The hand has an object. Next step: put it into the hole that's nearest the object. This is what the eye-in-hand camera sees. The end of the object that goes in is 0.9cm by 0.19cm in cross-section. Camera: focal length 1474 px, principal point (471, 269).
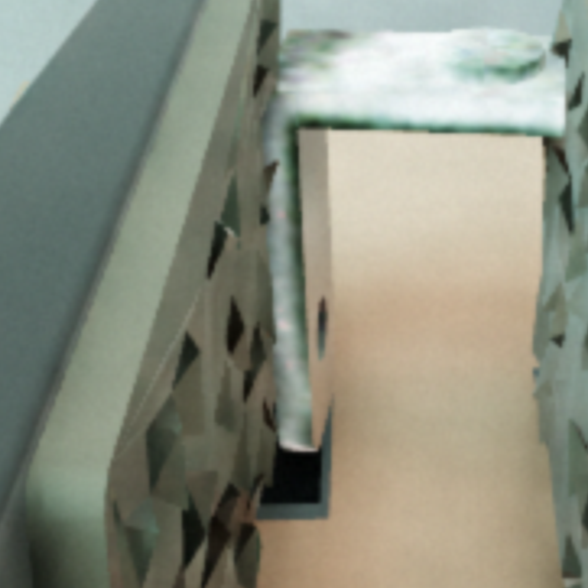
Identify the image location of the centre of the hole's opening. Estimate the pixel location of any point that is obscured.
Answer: (283, 442)

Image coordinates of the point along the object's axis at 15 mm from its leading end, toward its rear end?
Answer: (297, 185)

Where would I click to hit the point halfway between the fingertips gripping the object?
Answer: (414, 170)

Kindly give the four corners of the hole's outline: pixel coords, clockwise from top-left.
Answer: (250, 387), (324, 385), (320, 503), (236, 505)

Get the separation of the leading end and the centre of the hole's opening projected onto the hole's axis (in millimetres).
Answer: 1.4 mm

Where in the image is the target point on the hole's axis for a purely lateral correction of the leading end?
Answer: (282, 422)

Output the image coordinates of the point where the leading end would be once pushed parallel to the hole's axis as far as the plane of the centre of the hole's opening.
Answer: (310, 439)

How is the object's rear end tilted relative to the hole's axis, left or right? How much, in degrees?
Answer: Left, 0.1 deg

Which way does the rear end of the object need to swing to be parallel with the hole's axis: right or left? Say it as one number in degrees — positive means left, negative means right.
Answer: -0.1

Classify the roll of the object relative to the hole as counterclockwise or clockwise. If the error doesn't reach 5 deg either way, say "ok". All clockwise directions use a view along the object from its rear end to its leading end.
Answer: Clockwise

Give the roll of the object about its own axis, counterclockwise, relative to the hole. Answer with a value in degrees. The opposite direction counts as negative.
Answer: -7.0

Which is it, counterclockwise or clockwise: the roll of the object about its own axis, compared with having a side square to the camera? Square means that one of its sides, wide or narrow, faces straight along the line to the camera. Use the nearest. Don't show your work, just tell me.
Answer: Clockwise

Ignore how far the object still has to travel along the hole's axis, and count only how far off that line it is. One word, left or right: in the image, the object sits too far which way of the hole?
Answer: right

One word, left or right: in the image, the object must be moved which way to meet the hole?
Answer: left

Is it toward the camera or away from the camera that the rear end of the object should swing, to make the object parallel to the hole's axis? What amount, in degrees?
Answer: Toward, 0.4 deg

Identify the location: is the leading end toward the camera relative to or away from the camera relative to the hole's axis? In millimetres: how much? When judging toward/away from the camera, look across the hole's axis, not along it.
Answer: Away, 0.1 mm
